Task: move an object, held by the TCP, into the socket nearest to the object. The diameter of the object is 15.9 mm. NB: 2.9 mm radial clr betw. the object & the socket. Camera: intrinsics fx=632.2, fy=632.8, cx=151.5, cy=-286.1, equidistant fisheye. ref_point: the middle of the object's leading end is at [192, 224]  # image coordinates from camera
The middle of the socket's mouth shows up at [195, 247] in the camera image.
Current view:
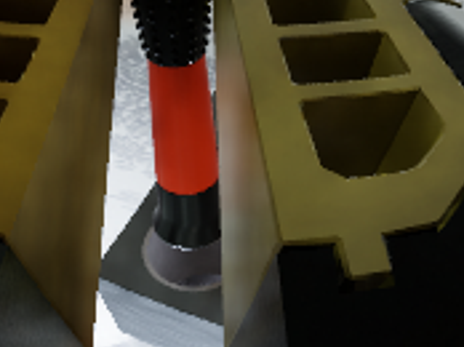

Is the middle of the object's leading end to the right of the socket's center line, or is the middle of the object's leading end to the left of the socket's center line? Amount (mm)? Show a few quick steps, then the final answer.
Leading end at [192, 224], socket at [195, 247]
Gap along the axis ≈ 15.5 mm
Pushed straight in, it lands at [197, 254]
Its miss has a component of 0.1 px to the right
Scale that way ≈ 4.53 px/mm
Offset = 0.1 / 4.53 = 0.0 mm
Final answer: 0.0 mm

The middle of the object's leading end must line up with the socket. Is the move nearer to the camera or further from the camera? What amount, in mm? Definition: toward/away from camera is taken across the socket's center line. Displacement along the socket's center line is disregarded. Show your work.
Leading end at [192, 224], socket at [195, 247]
Gap along the axis ≈ 15.5 mm
Pushed straight in, it lands at [197, 254]
Its miss has a component of 6.9 px nearer to the camera
Scale that way ≈ 3.58 px/mm
Offset = 6.9 / 3.58 = 1.9 mm
Final answer: 1.9 mm further

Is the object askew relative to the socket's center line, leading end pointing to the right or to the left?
left

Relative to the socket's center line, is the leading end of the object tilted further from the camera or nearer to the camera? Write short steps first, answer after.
If it were straight, the object would be seen about 29° from end-on
It's seen about 38° from end-on
Its rear end leans 38 - 29 = 9° further from the camera, so its leading end points nearer to the camera
Final answer: nearer

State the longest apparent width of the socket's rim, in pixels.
97

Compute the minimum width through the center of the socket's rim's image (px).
76

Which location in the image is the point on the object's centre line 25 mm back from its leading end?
[184, 145]

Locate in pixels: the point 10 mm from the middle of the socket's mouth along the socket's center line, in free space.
[192, 228]

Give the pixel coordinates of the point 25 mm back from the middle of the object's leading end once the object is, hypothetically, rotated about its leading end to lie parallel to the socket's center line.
[181, 161]
